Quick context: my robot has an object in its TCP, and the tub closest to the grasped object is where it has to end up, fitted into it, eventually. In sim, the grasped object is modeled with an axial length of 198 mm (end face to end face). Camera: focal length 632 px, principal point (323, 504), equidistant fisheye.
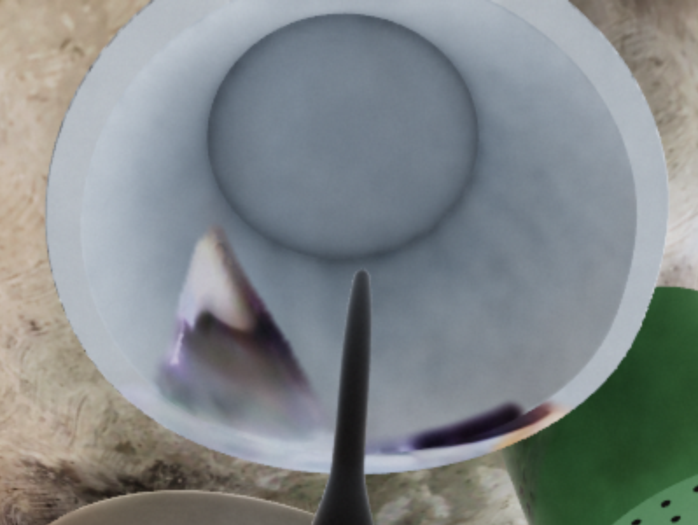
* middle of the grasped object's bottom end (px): (362, 273)

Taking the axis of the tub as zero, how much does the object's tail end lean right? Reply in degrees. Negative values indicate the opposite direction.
-5

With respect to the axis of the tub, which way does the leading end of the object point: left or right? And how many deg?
5 degrees right

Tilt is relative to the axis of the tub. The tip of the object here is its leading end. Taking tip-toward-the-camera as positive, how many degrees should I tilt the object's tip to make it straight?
6 degrees

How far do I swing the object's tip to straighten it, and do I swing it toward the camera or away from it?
6°, toward the camera
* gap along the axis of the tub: 9.7 mm

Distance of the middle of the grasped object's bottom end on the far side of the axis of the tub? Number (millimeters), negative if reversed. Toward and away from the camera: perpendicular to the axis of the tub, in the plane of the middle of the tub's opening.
-0.7
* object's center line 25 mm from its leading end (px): (359, 304)
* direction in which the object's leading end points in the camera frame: [0.08, -0.70, 0.71]
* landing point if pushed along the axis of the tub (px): (360, 260)
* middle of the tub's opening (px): (364, 261)
